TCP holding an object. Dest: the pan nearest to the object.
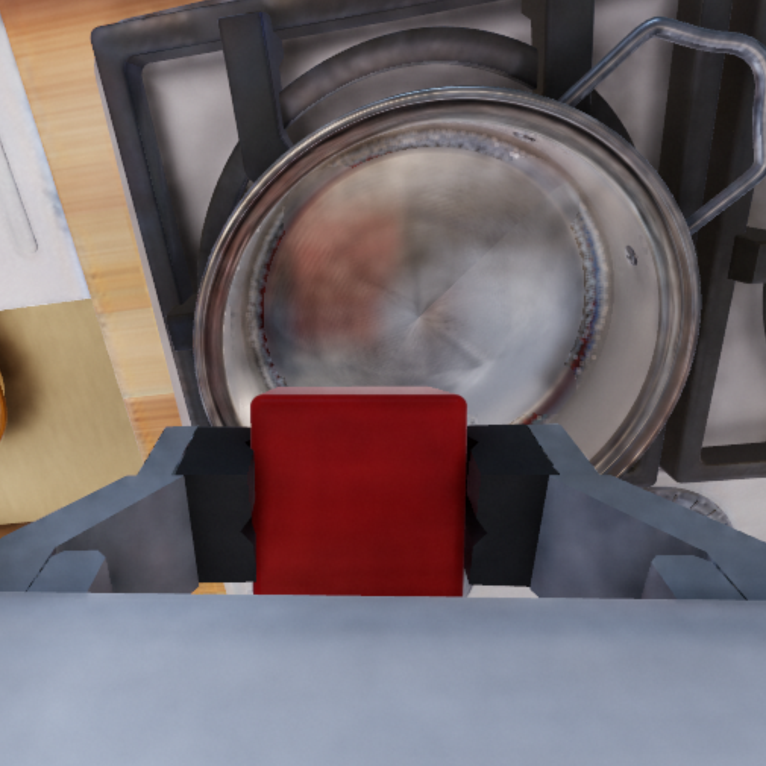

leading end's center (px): [352, 466]
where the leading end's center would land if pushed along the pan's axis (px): [351, 419]
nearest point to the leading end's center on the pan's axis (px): [450, 408]
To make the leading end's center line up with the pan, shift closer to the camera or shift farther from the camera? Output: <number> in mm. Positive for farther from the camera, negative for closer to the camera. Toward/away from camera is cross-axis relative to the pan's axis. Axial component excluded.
-9
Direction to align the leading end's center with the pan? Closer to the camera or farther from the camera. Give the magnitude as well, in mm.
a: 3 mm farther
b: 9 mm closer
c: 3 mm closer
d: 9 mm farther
b
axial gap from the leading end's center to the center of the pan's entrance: 18 mm
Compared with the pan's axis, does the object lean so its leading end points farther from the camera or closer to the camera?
farther
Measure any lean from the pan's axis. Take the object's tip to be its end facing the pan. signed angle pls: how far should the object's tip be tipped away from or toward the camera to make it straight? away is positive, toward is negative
-22°
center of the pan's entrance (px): [436, 366]
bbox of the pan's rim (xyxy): [201, 97, 690, 549]
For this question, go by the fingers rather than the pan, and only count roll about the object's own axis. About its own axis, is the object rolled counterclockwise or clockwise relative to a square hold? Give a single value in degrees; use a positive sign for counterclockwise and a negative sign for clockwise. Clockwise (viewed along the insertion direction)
-1
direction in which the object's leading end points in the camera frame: [0.06, -0.09, 0.99]
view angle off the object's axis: 10 degrees
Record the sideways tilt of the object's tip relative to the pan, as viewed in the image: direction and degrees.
Left, 4°
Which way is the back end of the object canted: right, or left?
It's canted right.
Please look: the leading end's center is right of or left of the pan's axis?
left
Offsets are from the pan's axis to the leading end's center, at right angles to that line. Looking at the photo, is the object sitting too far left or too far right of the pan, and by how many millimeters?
Too far left, 19 mm
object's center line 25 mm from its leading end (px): [356, 496]
